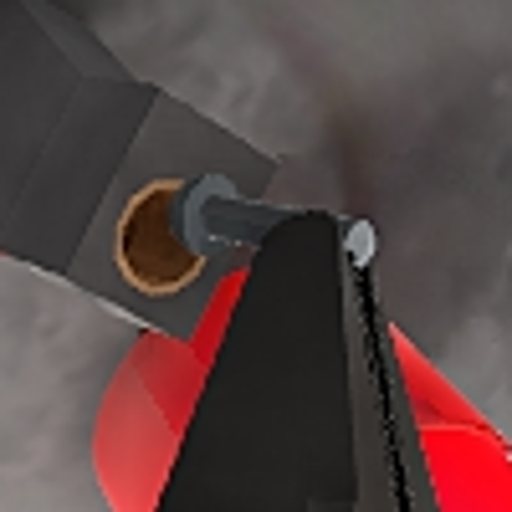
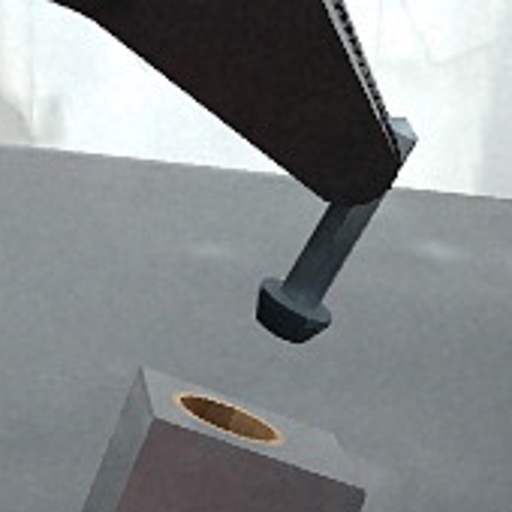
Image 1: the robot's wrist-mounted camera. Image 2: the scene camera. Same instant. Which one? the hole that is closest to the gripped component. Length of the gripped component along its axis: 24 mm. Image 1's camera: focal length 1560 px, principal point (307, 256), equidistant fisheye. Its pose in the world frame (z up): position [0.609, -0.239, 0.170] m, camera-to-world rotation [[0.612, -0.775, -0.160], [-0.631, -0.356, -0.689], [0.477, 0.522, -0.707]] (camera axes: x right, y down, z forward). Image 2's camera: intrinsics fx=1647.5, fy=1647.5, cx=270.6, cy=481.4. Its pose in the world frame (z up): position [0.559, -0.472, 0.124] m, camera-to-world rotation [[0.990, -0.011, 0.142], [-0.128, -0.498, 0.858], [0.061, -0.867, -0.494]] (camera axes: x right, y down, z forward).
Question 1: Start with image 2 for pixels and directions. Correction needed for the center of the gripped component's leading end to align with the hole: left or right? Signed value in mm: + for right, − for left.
-1.2
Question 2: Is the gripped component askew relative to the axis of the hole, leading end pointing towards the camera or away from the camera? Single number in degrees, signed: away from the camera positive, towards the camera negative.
+9
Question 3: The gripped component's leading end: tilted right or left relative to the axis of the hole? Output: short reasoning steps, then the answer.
Leading end at (278, 332)
20 mm back along its center line: (384, 151)
If it were straight, that would be at (361, 134)
The difference has a component of 27.9 px right
At about 10.97 px/mm, that's 27.9 / 10.97 = 2.5 mm
Its rear end leans asin(2.5 / 20) = 7° that way, so its leading end points left
Answer: left
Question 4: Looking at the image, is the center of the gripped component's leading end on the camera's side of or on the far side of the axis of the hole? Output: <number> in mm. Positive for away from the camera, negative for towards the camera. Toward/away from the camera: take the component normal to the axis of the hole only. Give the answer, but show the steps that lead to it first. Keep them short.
Image 2: leading end at (278, 332), hole at (228, 418)
Image 1: leading end at (184, 210), hole at (164, 237)
Let g be the gap along the axis, d the offset away from image 2's camera, and s the offset to the right in image 2
s ≈ 1.2 mm
In image 2 it looks 9.4 mm out along the axis: 0.97 g + 0.24 d = 9.4
In image 1 it looks 1.1 mm out along the axis: 0.5 g - 0.79 d + 0.37 s = 1.1
Solving: g = 8.6 mm, d = 4.6 mm
Answer: +4.6
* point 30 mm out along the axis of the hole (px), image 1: (335, 289)
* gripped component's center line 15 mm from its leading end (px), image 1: (297, 232)
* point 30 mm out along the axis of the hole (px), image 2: (354, 116)
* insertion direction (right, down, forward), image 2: [-0.38, 0.88, 0.27]
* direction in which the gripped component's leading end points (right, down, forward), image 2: [-0.48, 0.78, 0.40]
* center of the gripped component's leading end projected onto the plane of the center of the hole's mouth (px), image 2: (244, 412)
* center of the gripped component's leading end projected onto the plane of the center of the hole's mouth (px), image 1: (142, 199)
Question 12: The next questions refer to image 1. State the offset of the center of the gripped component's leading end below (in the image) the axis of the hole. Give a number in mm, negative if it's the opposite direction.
-3.1
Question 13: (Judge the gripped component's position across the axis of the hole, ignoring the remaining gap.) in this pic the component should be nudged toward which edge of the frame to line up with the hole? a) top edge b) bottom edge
b
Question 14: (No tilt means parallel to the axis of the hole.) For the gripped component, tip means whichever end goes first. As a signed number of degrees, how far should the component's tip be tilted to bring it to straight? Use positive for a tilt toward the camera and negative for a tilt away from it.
-11°
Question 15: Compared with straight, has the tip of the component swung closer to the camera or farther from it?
closer
